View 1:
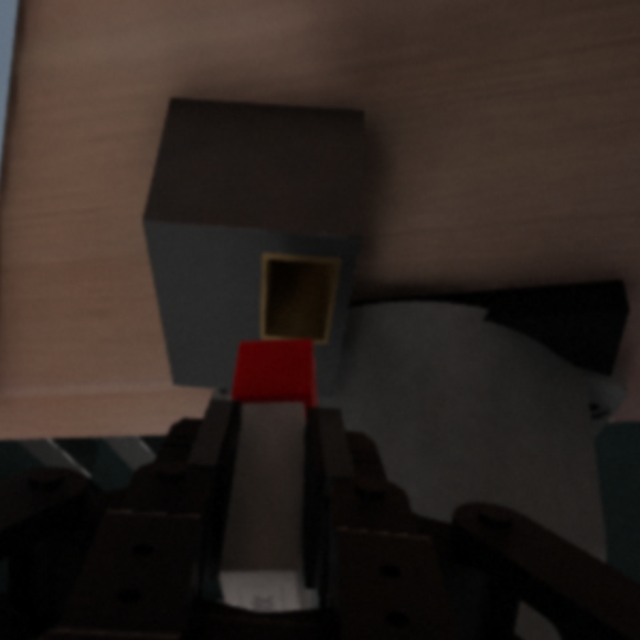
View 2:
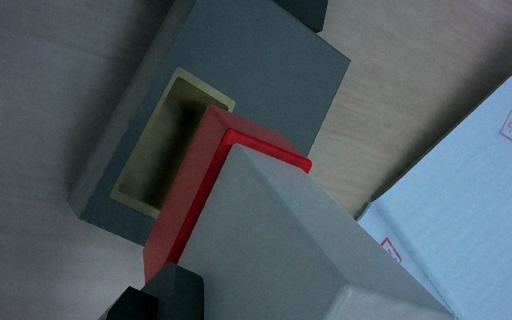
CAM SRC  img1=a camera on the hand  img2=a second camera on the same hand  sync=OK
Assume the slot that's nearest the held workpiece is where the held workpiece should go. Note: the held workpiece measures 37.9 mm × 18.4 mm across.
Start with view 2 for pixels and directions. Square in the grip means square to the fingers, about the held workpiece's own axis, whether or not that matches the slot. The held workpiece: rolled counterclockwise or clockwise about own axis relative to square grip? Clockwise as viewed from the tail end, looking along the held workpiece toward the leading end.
Counterclockwise
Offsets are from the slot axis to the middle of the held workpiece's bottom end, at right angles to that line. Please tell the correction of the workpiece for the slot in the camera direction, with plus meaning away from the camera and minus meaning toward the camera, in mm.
+1.3 mm
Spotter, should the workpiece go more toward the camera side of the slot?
No
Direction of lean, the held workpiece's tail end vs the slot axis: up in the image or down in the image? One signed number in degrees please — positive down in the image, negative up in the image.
18
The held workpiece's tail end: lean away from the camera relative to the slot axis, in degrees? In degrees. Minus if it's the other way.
-7
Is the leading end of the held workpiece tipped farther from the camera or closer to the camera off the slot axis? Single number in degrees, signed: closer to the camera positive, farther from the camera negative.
-7
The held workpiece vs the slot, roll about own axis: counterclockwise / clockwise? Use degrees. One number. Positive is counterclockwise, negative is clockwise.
8
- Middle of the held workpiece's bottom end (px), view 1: (282, 395)
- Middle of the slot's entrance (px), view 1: (297, 302)
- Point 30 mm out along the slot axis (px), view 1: (291, 388)
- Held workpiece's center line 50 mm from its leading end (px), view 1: (271, 554)
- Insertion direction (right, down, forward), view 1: [0.08, -0.85, 0.52]
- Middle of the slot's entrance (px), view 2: (176, 146)
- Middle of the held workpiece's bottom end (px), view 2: (210, 192)
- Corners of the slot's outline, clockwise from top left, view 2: (177, 75), (229, 107), (174, 217), (116, 190)
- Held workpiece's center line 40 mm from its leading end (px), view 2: (256, 294)
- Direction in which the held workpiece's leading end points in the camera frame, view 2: [-0.26, -0.32, 0.91]
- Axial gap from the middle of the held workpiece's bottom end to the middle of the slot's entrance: 38.4 mm
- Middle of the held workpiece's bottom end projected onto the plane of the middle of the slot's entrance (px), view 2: (166, 180)
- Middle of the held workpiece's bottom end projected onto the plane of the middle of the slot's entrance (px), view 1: (291, 280)
